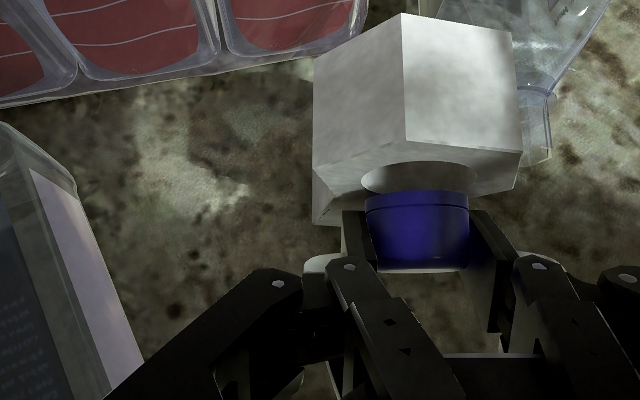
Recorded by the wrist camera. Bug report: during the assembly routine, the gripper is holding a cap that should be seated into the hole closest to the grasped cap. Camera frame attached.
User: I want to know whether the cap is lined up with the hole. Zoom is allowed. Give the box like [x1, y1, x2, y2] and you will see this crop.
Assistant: [310, 100, 550, 340]
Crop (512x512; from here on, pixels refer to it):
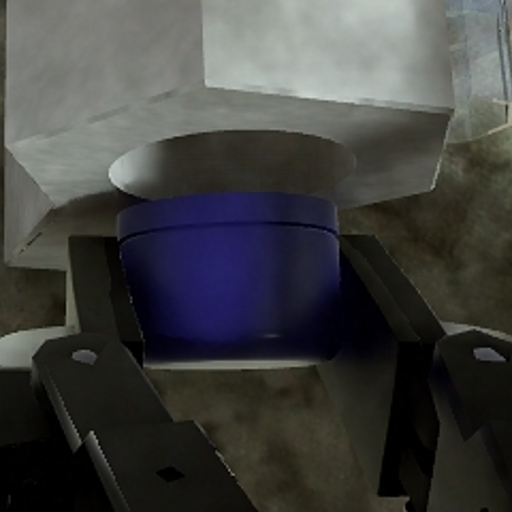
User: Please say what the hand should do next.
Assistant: Tilt the cap's rear end 5 degrees toward the camera, pivoting on its leading end. Shift the cap 1 mm right and 11 mm toward the camera. Then push it straight in.
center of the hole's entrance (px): (230, 171)
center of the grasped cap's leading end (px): (224, 214)
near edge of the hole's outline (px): (229, 129)
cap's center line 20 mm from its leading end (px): (230, 351)
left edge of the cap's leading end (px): (117, 218)
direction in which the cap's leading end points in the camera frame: [-0.01, -0.98, 0.19]
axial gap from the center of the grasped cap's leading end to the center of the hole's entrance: 3 mm
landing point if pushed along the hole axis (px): (223, 194)
